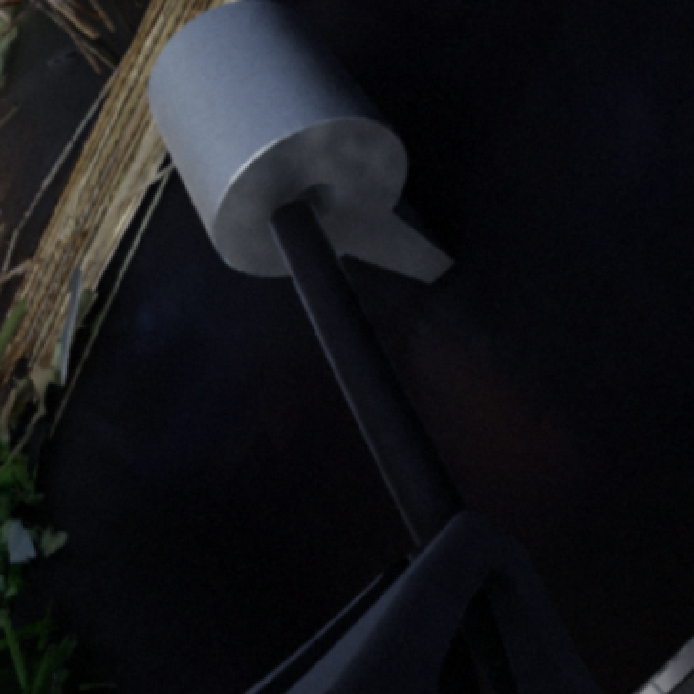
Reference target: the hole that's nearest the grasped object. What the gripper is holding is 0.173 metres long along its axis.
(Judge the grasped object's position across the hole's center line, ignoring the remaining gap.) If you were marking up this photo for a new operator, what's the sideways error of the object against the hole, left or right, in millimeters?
Left, 7 mm
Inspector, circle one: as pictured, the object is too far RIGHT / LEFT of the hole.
Left
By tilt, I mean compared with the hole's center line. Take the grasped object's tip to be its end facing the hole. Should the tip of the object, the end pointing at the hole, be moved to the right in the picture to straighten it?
No
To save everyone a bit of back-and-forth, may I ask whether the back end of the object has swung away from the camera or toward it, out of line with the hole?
Toward
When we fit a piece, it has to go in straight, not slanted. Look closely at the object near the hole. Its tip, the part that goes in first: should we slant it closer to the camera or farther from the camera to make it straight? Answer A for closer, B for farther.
A
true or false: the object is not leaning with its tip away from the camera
false
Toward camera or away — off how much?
7 mm toward the camera.
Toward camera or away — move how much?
7 mm away from the camera.
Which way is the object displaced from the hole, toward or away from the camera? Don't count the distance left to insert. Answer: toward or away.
toward
